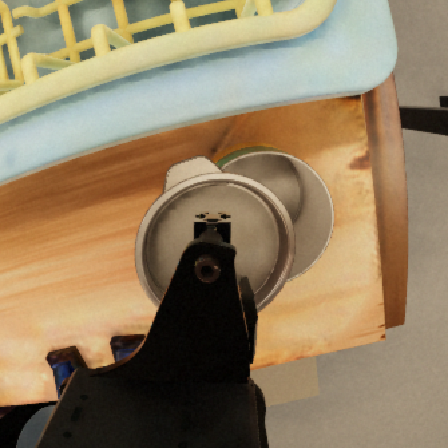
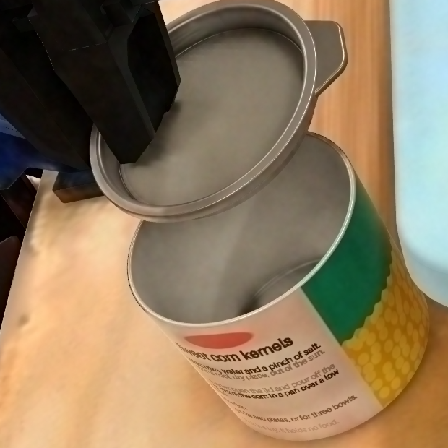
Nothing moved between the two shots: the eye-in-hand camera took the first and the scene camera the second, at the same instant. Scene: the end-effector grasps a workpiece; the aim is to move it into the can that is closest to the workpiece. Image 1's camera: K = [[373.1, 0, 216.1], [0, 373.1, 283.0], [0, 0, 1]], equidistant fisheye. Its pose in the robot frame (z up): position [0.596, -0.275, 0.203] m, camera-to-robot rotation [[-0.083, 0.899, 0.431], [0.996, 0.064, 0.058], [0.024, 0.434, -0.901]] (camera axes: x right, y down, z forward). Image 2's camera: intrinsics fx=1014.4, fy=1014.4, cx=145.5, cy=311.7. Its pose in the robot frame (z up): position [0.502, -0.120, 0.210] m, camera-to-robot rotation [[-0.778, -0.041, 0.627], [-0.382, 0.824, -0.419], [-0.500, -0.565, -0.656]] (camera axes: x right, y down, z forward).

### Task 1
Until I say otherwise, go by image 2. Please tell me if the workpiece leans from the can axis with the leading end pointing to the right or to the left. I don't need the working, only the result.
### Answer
Right

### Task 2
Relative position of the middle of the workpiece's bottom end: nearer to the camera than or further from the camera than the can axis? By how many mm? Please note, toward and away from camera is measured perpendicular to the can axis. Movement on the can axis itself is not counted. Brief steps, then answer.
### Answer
Image 2: leading end at (213, 123), can at (234, 222)
Image 1: leading end at (214, 248), can at (266, 222)
Let g be the gap along the axis, d the offset away from image 2's camera, and s the offset to the right in image 2
s ≈ 9.2 mm
In image 2 it looks 22.6 mm out along the axis: 0.76 g + 0.65 d - 0.02 s = 22.6
In image 1 it looks -22.7 mm across the axis (right is positive): -0.98 d - 0.2 s = -22.7
Solving: g = 11.8 mm, d = 21.3 mm
=> Further, 21.3 mm

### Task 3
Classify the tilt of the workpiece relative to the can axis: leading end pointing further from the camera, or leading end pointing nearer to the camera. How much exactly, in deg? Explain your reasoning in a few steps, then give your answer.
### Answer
Leading end at (213, 123)
10 mm back along its center line: (193, 100)
If it were straight, that would be at (194, 94)
The difference has a component of 3.3 px nearer to the camera
At about 2.33 px/mm, that's 3.3 / 2.33 = 1.4 mm
Its rear end leans asin(1.4 / 10) = 8° that way, so its leading end points further from the camera
=> Further, 8°
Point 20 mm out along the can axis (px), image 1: (274, 237)
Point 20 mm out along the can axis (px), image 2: (195, 167)
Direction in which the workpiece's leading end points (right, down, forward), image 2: [0.53, 0.41, 0.74]
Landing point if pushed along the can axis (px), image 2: (235, 156)
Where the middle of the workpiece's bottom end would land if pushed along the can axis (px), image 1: (213, 238)
